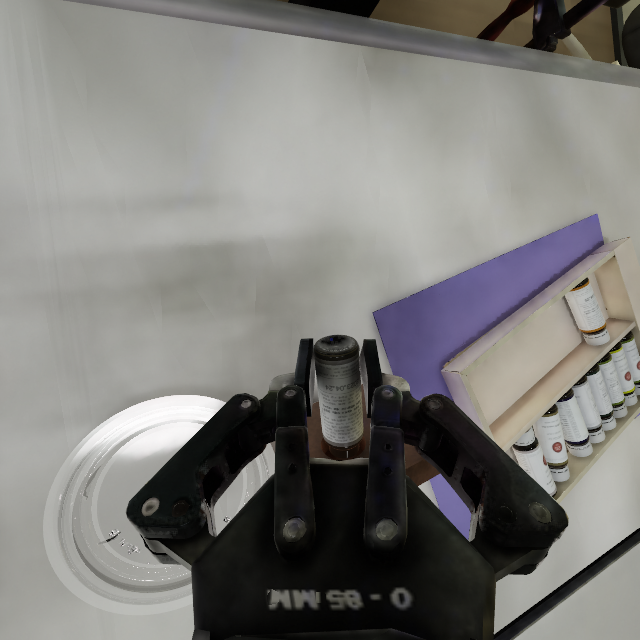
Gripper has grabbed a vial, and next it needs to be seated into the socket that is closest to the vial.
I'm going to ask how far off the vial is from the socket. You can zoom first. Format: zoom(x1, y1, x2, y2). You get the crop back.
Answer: zoom(260, 290, 490, 520)
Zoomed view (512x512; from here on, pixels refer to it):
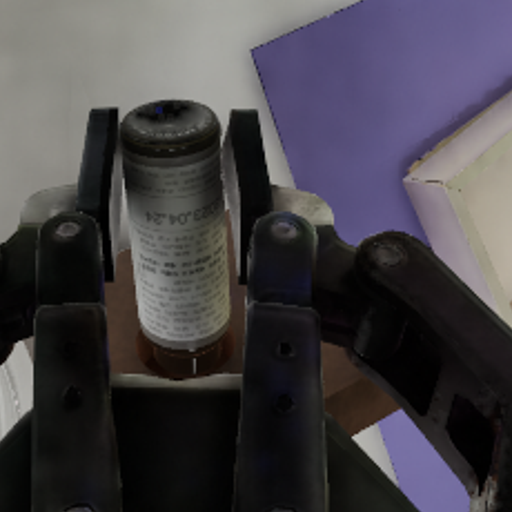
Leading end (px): (187, 349)
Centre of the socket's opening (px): (185, 340)
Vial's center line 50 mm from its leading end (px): (174, 191)
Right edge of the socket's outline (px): (235, 336)
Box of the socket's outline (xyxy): [135, 306, 235, 378]
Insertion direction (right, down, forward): [0.10, 0.92, 0.38]
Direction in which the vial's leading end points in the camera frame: [0.09, 0.92, 0.38]
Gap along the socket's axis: 3.8 mm
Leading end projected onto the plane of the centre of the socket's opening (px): (188, 360)
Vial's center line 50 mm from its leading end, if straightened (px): (173, 192)
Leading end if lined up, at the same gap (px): (184, 330)
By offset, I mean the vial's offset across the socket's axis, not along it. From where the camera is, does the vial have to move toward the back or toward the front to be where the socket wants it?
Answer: back
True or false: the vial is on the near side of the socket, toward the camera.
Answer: True
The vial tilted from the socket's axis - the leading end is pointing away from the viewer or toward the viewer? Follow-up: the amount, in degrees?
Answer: 0°
